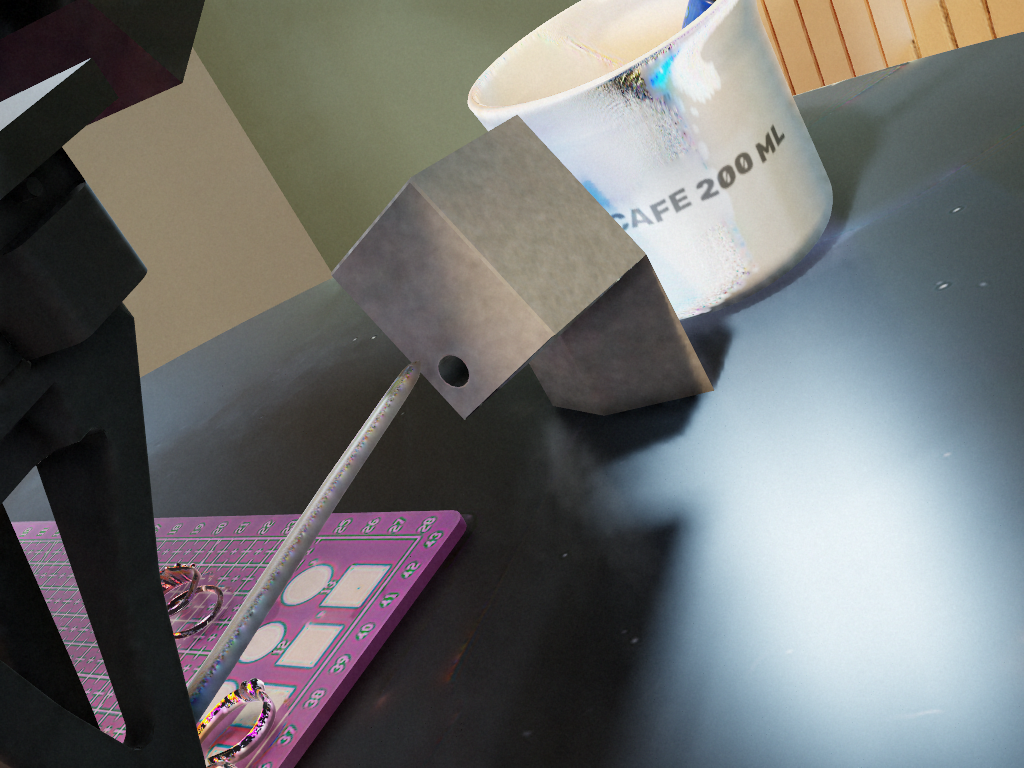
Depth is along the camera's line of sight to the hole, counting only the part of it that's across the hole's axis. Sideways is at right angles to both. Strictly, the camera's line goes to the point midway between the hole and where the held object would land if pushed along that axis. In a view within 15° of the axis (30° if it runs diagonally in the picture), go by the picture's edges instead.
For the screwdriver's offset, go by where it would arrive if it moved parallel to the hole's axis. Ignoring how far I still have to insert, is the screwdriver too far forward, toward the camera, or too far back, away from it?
It's too far back.
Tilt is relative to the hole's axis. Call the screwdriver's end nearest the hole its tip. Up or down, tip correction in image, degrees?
Down 12.4°
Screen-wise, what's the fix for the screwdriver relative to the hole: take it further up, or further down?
Take it further down on the screen.
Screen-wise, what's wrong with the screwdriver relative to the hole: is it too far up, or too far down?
It's too far up on the screen.
